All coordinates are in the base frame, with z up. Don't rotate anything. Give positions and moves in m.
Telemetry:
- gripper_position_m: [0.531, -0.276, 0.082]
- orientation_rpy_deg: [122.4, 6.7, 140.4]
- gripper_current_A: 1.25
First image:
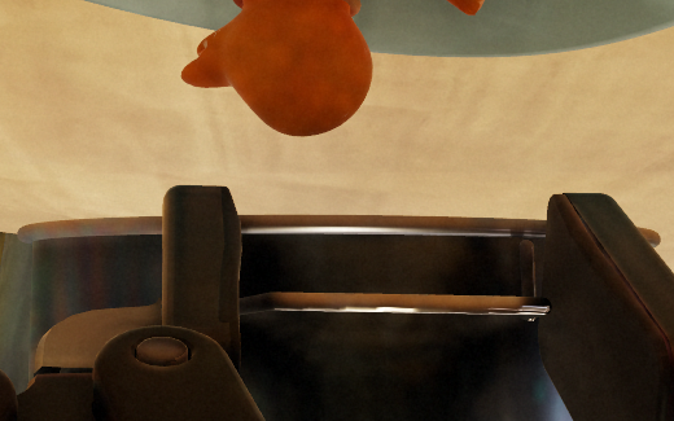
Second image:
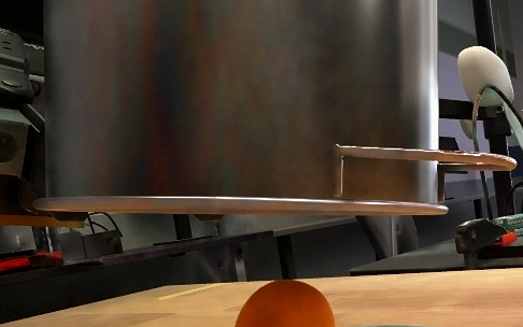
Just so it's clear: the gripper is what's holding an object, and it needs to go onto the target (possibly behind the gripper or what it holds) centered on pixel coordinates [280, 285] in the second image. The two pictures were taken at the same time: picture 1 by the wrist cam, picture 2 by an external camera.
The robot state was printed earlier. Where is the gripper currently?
[0.531, -0.276, 0.082]
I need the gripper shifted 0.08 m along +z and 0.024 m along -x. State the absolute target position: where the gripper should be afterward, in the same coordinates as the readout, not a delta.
[0.507, -0.276, 0.162]
